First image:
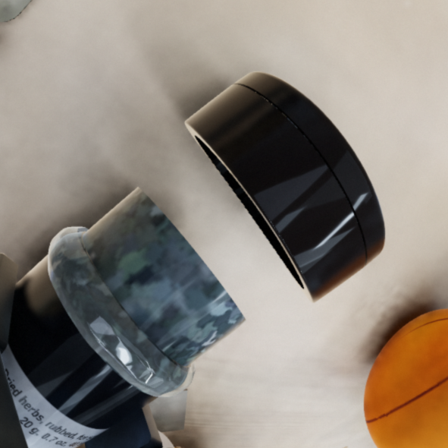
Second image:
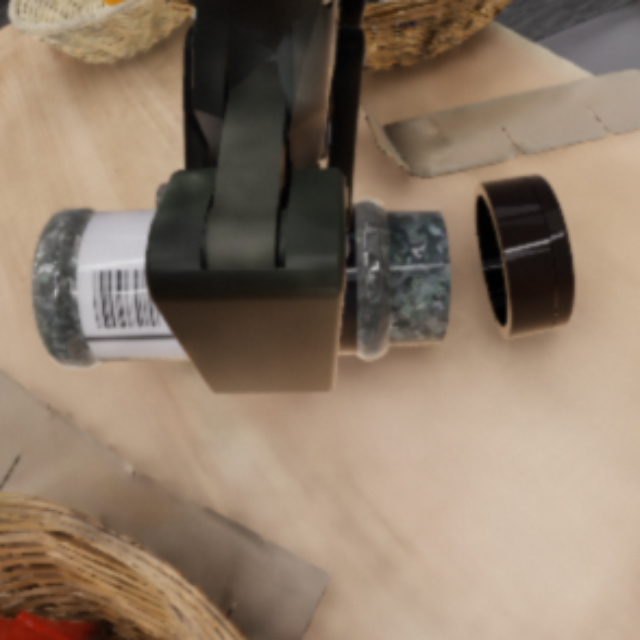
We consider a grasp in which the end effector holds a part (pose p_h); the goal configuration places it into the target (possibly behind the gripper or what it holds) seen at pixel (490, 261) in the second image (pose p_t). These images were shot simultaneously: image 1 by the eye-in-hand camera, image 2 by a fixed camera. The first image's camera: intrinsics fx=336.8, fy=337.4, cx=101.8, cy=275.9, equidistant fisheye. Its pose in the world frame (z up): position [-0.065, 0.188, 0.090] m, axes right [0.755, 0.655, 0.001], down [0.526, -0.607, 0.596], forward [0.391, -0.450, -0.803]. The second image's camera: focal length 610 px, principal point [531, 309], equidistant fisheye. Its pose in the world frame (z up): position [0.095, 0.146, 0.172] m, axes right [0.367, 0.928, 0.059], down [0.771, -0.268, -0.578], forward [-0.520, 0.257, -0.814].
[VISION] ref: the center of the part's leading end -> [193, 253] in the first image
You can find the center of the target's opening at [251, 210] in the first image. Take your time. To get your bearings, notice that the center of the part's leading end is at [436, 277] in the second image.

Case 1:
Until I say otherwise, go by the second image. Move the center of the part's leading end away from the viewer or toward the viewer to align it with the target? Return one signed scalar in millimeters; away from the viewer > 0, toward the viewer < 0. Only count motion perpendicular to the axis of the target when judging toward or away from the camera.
-0.4

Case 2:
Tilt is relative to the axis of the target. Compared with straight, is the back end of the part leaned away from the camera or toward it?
Toward the camera

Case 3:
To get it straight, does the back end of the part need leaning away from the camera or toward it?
Away from the camera

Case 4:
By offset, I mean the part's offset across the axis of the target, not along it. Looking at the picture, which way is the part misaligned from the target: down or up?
Down

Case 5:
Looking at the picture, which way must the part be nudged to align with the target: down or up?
Up

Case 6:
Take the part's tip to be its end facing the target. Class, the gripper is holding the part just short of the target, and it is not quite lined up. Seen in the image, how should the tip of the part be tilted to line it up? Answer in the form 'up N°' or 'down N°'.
up 10°

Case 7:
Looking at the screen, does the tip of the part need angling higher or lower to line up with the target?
Higher
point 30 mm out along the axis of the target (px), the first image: [151, 282]
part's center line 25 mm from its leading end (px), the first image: [114, 316]
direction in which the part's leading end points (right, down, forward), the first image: [0.75, -0.63, -0.22]
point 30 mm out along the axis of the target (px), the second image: [396, 279]
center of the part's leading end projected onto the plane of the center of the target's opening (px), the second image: [491, 266]
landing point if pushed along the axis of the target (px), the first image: [251, 211]

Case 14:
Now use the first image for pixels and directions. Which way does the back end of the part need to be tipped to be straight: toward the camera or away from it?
The back end needs to be tipped away from the camera.

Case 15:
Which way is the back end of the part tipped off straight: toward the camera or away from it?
The back end is tipped toward the camera.
